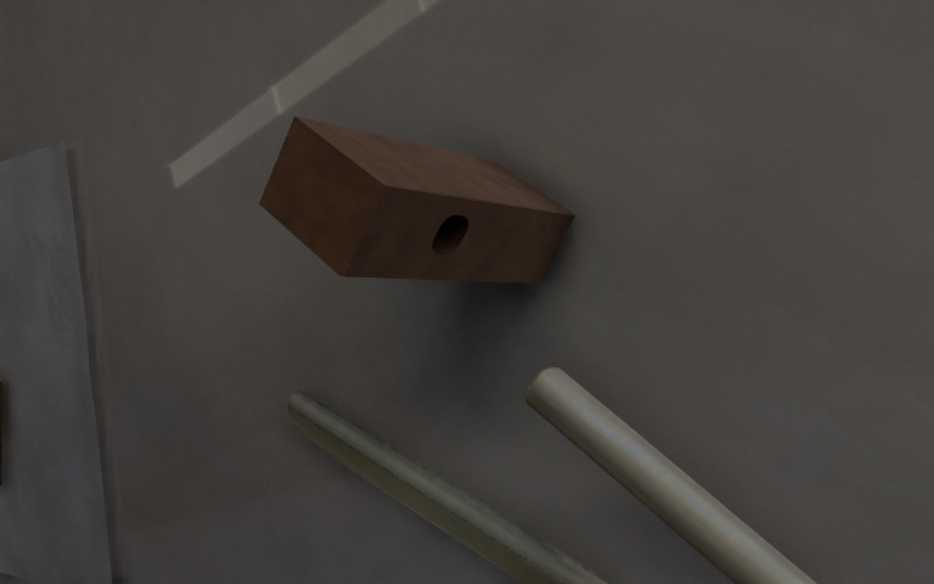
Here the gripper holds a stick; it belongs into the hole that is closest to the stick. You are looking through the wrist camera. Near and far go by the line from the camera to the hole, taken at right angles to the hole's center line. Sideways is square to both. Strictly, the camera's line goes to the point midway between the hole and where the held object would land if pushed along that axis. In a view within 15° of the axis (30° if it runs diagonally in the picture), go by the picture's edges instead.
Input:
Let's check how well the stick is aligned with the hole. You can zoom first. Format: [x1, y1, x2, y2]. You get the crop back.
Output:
[360, 160, 740, 540]
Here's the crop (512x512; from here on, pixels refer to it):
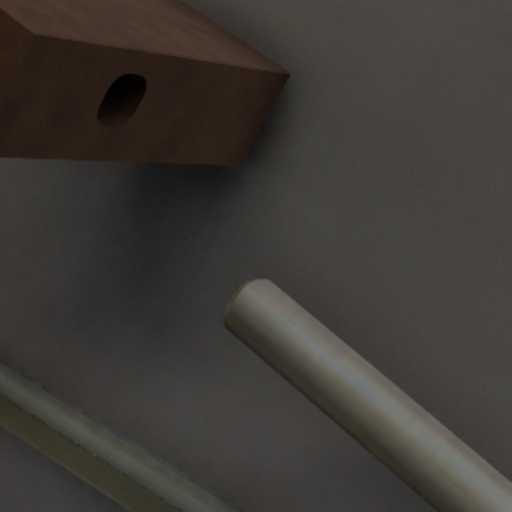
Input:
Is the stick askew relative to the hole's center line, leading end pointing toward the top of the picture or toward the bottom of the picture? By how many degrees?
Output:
0°
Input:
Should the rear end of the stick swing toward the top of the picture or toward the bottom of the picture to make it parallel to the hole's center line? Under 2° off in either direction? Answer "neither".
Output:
neither
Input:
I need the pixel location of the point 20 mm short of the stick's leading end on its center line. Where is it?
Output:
[384, 416]
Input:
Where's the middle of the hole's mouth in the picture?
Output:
[122, 100]
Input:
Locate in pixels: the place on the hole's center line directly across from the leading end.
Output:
[297, 234]
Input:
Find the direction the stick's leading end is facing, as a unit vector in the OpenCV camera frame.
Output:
[-0.66, -0.53, 0.53]
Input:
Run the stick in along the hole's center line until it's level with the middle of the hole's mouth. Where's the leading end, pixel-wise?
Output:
[73, 158]
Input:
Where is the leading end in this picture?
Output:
[242, 299]
